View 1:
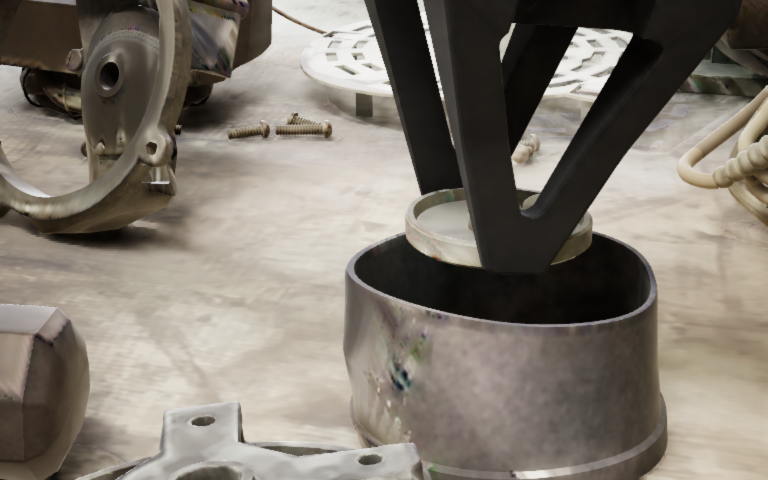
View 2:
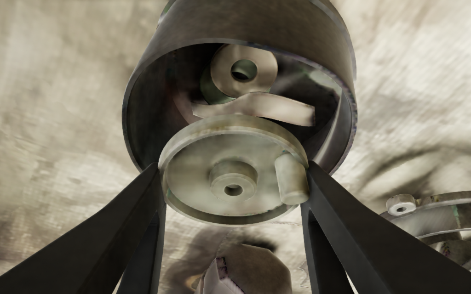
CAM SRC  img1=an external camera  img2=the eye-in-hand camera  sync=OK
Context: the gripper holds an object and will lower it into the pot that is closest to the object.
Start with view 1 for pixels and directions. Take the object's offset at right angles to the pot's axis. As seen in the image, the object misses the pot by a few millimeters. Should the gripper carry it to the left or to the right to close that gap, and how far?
To the right, 2.8 mm

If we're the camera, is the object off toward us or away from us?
toward us

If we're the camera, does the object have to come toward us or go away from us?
away from us

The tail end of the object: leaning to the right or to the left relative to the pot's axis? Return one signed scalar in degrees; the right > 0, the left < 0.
-2

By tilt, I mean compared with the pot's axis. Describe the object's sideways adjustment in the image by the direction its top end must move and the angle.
Right, 2°
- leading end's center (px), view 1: (495, 238)
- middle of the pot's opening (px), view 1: (505, 268)
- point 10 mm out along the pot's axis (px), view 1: (508, 228)
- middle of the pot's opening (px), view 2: (234, 145)
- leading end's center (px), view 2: (233, 169)
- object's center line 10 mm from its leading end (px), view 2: (232, 196)
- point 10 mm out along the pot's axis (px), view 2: (234, 168)
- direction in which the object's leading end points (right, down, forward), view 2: [0.01, -0.70, 0.72]
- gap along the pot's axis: 7.5 mm
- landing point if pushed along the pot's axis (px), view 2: (232, 152)
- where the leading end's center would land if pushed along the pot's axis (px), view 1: (493, 268)

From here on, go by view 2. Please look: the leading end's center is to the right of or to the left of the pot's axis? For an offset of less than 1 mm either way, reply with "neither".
neither
